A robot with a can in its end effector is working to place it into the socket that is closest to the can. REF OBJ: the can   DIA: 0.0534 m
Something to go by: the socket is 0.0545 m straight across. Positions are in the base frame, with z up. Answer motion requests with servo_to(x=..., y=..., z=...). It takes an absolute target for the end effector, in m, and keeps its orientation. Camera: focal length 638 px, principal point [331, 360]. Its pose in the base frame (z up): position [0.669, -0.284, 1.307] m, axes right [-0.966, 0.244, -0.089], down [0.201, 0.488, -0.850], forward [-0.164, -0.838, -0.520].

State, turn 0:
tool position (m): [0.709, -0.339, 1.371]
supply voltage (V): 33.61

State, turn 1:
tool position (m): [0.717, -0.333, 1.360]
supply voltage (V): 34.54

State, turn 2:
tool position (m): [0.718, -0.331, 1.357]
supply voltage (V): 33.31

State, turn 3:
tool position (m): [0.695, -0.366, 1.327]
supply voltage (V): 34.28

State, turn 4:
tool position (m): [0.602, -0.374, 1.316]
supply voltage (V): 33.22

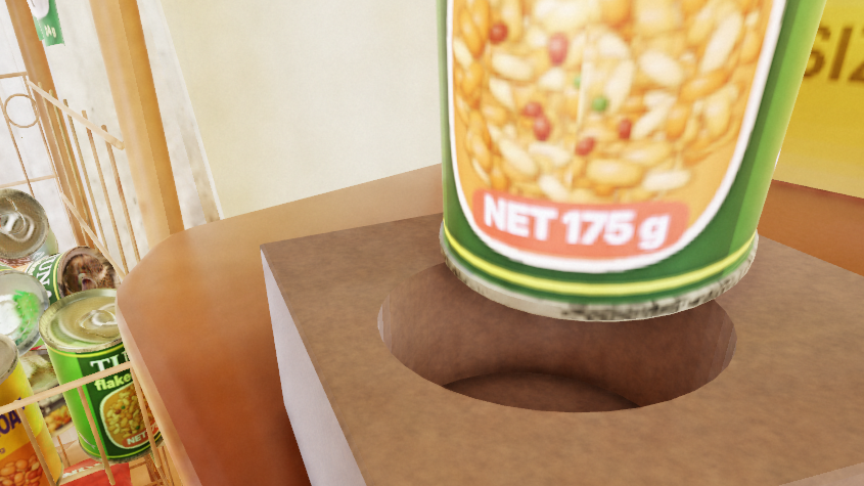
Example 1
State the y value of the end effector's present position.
-0.374 m
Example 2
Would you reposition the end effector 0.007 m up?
servo_to(x=0.602, y=-0.374, z=1.323)
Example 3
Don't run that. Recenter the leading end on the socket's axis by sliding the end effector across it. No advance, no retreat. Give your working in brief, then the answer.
Now at [0.602, -0.374, 1.316]
Move by [0.017, 0.016, 0.000]
x: 0.602 + 0.017 = 0.619
y: -0.374 + 0.016 = -0.358
z: 1.316 + 0.000 = 1.316
=> servo_to(x=0.619, y=-0.358, z=1.316)
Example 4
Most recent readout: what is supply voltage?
33.22 V
